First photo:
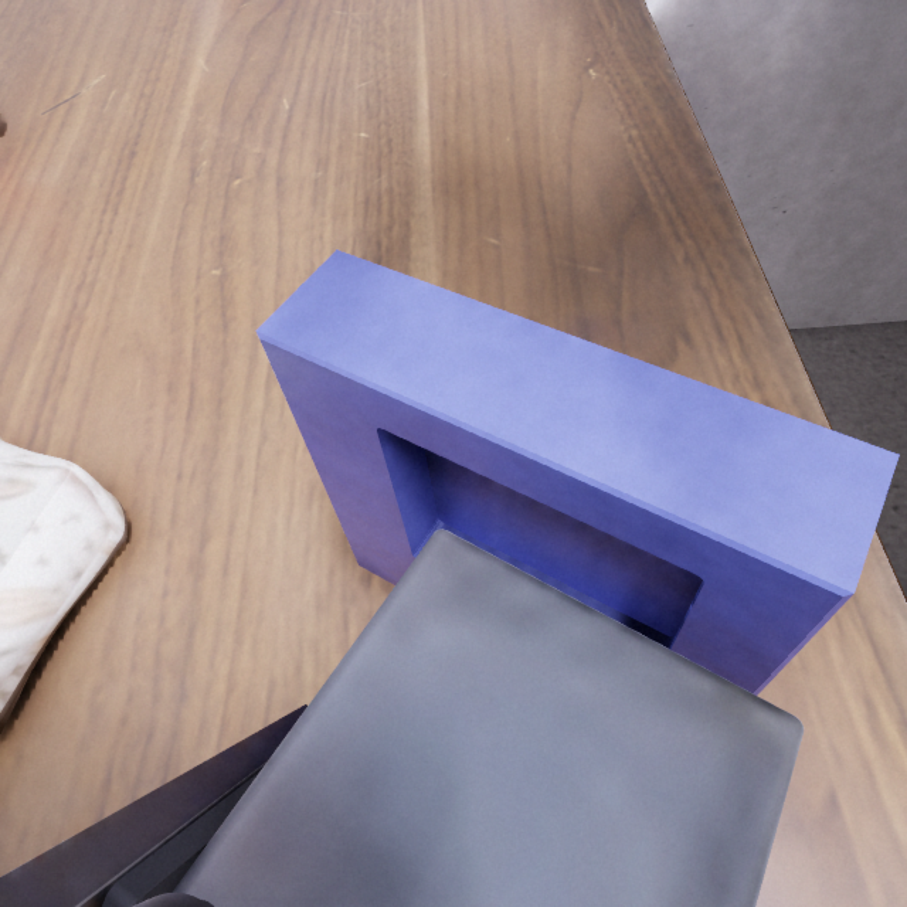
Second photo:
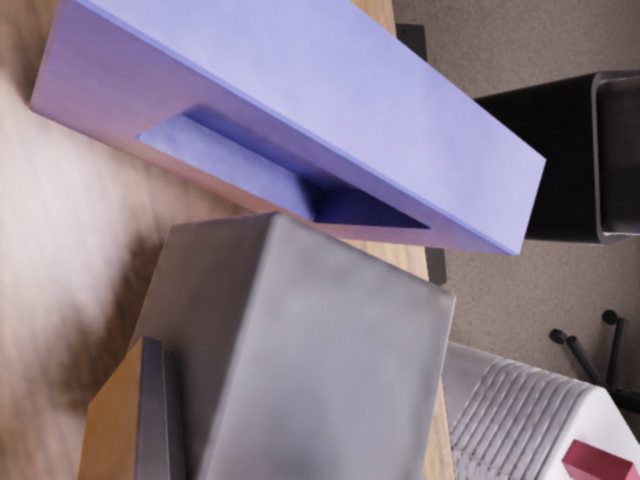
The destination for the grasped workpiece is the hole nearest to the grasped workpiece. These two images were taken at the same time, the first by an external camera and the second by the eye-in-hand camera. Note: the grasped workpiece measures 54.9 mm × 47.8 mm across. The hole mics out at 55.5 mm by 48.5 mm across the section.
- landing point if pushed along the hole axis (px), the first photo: (610, 612)
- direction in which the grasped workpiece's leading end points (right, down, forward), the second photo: [0.25, -0.94, 0.23]
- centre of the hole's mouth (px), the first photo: (525, 565)
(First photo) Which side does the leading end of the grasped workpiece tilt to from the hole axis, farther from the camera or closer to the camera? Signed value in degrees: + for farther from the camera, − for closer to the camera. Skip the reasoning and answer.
+7
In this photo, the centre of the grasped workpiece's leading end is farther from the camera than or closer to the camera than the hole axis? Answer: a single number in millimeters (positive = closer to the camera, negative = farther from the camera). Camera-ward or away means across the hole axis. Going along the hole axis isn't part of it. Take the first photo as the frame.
+1.1
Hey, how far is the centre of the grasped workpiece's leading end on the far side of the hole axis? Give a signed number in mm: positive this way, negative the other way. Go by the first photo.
-1.1
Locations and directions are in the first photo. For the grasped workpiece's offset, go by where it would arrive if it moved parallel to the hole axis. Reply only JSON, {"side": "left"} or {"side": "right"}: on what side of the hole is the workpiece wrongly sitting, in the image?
{"side": "right"}
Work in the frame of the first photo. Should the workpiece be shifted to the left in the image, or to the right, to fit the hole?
It should be shifted to the left.
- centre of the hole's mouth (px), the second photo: (275, 181)
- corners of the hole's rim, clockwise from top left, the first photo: (375, 425), (706, 579), (652, 685), (413, 557)
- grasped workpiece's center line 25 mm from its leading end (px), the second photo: (284, 359)
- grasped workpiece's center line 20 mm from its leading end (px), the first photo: (521, 790)
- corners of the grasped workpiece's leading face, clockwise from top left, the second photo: (169, 222), (277, 207), (459, 293), (329, 284)
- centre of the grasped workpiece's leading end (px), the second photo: (311, 257)
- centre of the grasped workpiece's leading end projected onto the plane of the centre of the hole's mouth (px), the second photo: (328, 208)
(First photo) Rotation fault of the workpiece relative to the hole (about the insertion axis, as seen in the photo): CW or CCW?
CW
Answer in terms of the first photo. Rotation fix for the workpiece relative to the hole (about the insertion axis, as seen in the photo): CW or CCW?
CCW
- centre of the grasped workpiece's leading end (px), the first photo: (578, 676)
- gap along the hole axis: 12.7 mm
